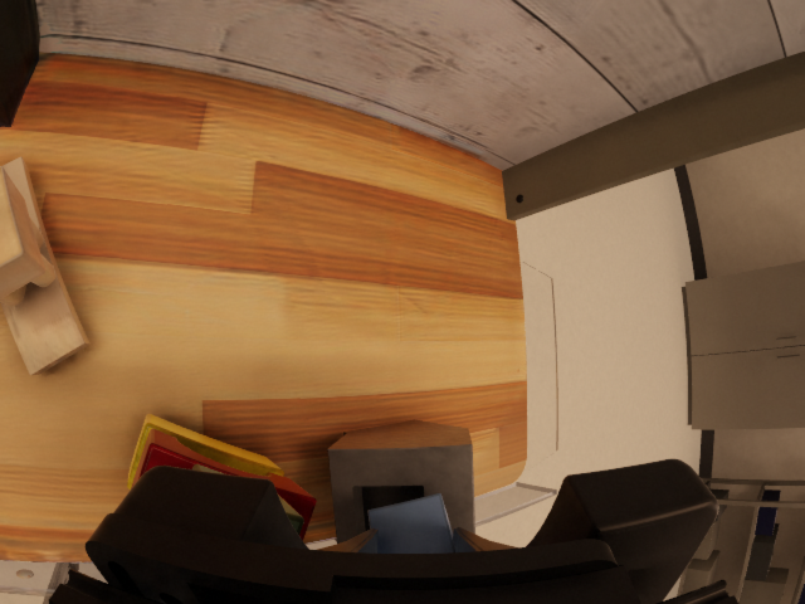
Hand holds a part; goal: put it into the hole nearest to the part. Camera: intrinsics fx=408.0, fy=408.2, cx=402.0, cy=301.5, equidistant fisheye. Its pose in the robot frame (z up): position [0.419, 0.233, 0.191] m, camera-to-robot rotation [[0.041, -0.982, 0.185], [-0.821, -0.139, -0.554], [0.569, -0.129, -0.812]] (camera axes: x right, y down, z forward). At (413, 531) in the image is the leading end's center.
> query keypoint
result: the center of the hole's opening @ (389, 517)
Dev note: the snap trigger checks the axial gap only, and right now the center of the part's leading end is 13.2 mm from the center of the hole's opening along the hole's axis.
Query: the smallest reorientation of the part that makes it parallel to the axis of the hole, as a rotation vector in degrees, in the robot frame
[-3, 0, 0]

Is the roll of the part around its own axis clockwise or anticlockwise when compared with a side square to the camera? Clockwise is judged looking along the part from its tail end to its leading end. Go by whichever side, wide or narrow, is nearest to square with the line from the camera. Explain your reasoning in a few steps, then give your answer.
Across its leading end, its midline runs from (377, 539) to (449, 522)
Square to the camera, that would run from (376, 529) to (450, 533)
So it's rolled about 19° anticlockwise
=> anticlockwise

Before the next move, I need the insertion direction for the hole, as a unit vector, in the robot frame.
[0.07, -0.65, -0.75]

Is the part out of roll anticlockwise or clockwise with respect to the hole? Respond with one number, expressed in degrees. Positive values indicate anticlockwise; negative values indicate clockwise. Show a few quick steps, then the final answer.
Across its leading end, its midline runs from (377, 539) to (449, 522)
Matched to the hole, that would run from (376, 532) to (451, 529)
So it's rolled about 12° anticlockwise
=> 12

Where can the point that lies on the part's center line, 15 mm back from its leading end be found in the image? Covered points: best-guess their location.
(412, 549)

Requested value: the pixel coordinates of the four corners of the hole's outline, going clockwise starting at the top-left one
(352, 486), (423, 485), (427, 546), (358, 546)

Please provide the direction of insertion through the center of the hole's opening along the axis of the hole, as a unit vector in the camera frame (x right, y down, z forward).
[0.11, 0.12, 0.99]

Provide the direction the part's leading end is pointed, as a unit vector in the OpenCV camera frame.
[0.05, 0.11, 0.99]

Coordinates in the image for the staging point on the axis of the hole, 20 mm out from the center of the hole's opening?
(382, 536)

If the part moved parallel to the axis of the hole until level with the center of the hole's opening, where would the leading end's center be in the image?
(416, 519)

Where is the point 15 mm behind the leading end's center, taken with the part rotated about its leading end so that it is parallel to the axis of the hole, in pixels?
(410, 548)
